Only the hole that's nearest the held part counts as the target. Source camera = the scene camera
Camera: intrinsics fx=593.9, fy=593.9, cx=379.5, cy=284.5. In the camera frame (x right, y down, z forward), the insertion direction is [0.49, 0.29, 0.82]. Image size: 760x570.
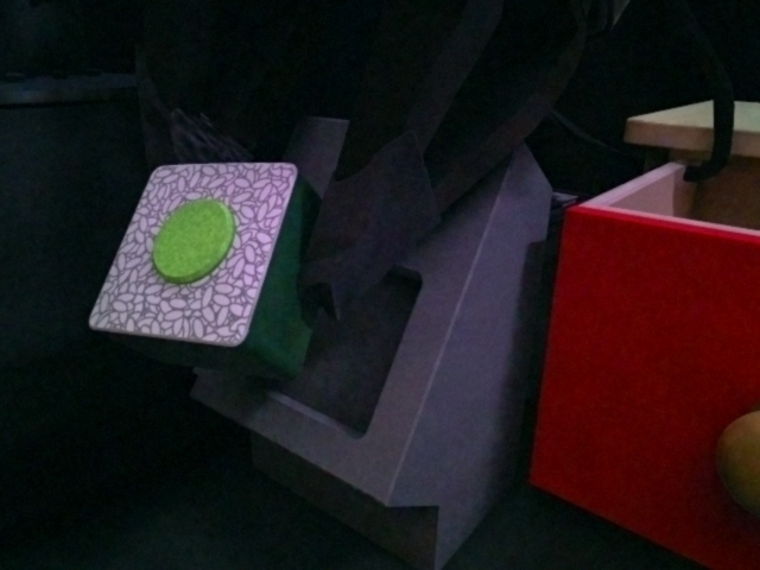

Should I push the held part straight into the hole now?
Not yet. Swing the held part's rear end 10° toward the bottom of the picture and 6° to the far side, pivoting on its leading end. Twist it 14° clockwise, as seen from its rear end. Move the held part 1.7 mm toward the bottom of the picture and 5.4 mm to the near side. Then slide it straight in.

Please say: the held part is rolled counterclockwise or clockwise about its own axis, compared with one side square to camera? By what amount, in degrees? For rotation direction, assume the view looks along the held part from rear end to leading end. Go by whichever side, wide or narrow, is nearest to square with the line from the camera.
27° counterclockwise

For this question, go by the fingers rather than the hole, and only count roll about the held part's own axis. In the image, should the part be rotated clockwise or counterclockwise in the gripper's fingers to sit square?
clockwise

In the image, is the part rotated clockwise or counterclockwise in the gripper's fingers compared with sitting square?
counterclockwise
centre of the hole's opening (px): (328, 330)
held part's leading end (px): (250, 290)
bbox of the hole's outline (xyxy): [241, 238, 427, 443]
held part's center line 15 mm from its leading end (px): (210, 259)
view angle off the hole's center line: 37°
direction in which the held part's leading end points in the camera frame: [0.35, 0.42, 0.84]
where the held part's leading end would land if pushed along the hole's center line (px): (316, 318)
